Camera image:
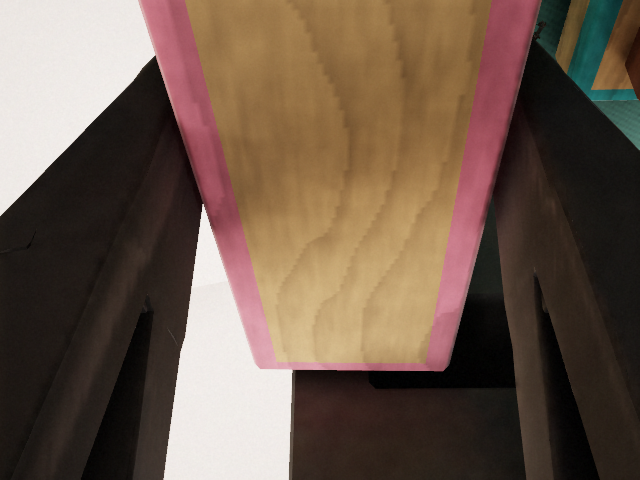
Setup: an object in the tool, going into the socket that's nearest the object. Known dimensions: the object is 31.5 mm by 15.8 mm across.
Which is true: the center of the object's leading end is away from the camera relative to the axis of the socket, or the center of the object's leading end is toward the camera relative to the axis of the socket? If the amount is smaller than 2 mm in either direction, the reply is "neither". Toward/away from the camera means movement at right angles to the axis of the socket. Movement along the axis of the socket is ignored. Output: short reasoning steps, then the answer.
Leading end at [351, 328], socket at [465, 338]
Gap along the axis ≈ 4.7 mm
Pushed straight in, it lands at [351, 341]
Its miss has a component of 20.1 px toward the camera
Scale that way ≈ 5.1 px/mm
Offset = 20.1 / 5.1 = 3.9 mm
So: toward
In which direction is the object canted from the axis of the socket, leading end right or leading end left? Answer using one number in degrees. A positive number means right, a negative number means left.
0
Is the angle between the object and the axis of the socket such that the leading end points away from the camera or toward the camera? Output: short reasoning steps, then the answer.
Leading end at [351, 328]
50 mm back along its center line: [345, 129]
If it were straight, that would be at [351, 108]
The difference has a component of 20.9 px toward the camera
At about 6.45 px/mm, that's 20.9 / 6.45 = 3.2 mm
Its back end leans asin(3.2 / 50) = 4° that way, so its leading end points away from the camera
So: away
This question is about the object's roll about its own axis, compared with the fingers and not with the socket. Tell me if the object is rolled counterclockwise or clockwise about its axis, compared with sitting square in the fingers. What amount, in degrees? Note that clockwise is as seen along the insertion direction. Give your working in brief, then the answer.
Across its leading end, its midline runs from [258, 327] to [445, 329]
Square in the fingers, that would run from [258, 328] to [445, 328]
So it's rolled about 1° clockwise
So: clockwise, 1 degree
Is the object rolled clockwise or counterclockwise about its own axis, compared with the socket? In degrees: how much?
clockwise, 2 degrees
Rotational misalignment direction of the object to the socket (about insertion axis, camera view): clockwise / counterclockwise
clockwise
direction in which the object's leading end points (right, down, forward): [0.05, 0.54, 0.84]
